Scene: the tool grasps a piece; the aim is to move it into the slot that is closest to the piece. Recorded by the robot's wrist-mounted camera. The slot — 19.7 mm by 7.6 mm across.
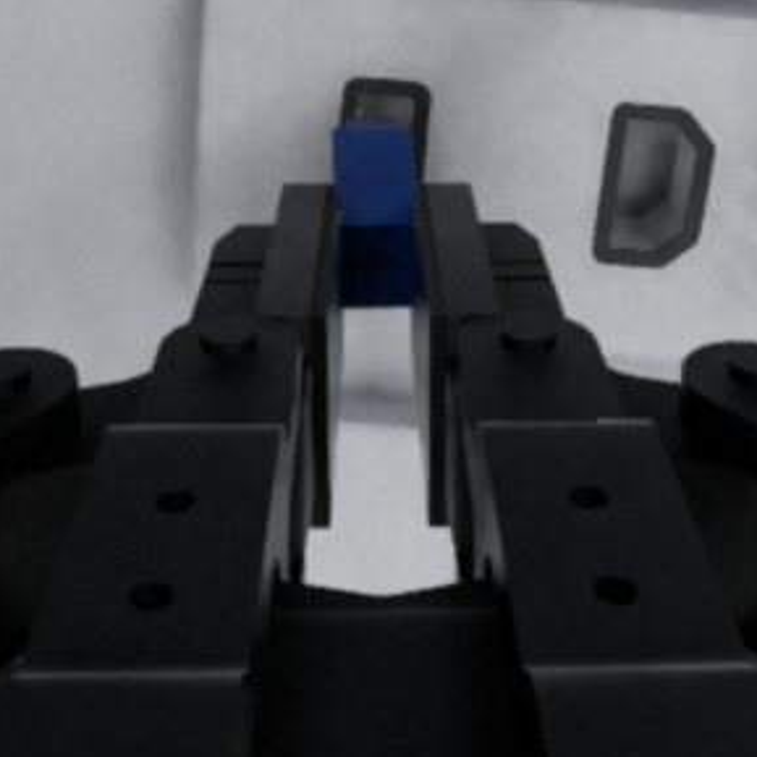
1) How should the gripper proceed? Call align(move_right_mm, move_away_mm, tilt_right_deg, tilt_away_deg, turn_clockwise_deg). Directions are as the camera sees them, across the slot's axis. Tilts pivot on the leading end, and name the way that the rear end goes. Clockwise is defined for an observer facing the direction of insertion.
align(1.0, 0.6, -3, 4, 6)

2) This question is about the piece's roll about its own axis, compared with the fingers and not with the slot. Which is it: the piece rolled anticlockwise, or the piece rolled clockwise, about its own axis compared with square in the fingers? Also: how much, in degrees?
Anticlockwise, 1 degree

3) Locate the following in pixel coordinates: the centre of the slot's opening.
[380, 163]

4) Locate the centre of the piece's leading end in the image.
[371, 183]

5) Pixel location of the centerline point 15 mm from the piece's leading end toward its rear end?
[374, 225]

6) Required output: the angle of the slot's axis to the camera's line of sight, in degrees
23 degrees

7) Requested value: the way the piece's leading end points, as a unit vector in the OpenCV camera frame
[-0.04, -0.25, 0.97]

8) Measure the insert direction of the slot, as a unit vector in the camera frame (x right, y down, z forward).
[0.03, -0.31, 0.95]

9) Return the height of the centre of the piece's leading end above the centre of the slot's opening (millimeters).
8 mm

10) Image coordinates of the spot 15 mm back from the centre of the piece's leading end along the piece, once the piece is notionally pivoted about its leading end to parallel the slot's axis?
[366, 233]

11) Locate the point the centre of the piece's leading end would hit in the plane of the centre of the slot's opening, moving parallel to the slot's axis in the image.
[373, 158]

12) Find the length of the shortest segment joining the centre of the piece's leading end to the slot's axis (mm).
1 mm
